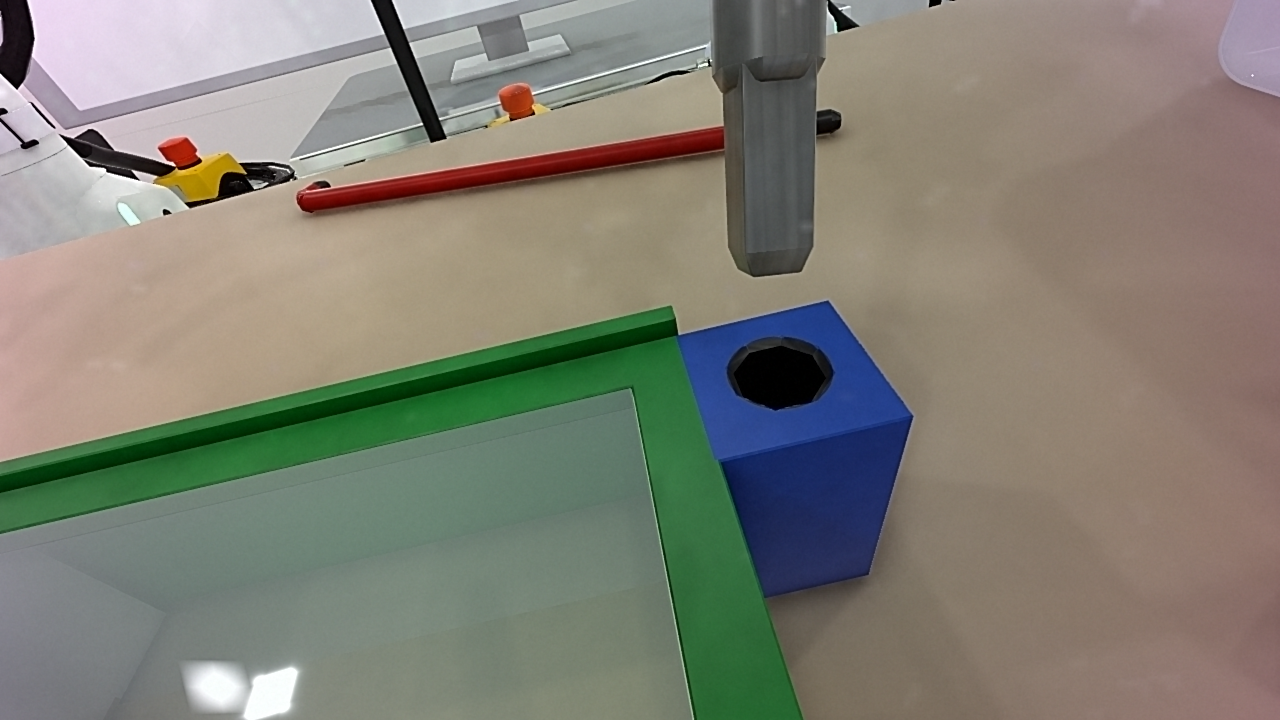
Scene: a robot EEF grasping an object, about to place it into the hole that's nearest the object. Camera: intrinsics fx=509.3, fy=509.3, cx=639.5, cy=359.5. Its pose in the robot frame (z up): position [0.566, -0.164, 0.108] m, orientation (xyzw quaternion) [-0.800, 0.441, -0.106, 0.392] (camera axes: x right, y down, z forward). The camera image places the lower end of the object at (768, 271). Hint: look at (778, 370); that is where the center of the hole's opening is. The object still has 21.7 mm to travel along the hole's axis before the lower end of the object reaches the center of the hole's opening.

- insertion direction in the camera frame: [0.18, 0.72, 0.67]
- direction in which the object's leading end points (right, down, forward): [0.09, 0.95, 0.31]
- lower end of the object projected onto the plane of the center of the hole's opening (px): (769, 392)
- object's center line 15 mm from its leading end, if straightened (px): (767, 148)
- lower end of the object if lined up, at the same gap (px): (779, 249)

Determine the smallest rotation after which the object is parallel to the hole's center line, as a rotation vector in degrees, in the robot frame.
[11, -22, 0]

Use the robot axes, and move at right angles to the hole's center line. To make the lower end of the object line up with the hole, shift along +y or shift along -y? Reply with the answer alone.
+y

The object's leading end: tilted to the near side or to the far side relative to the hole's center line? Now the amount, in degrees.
25 degrees to the near side

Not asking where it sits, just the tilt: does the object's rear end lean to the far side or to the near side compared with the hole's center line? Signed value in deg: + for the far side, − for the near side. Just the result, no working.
25

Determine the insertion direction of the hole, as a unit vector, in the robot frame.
[0.00, 0.00, -1.00]

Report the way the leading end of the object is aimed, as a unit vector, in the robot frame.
[-0.37, -0.19, -0.91]

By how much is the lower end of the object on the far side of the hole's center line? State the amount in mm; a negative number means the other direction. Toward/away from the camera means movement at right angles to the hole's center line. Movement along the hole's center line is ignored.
-5

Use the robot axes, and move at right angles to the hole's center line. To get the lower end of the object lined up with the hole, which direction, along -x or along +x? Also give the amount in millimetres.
5 mm +x
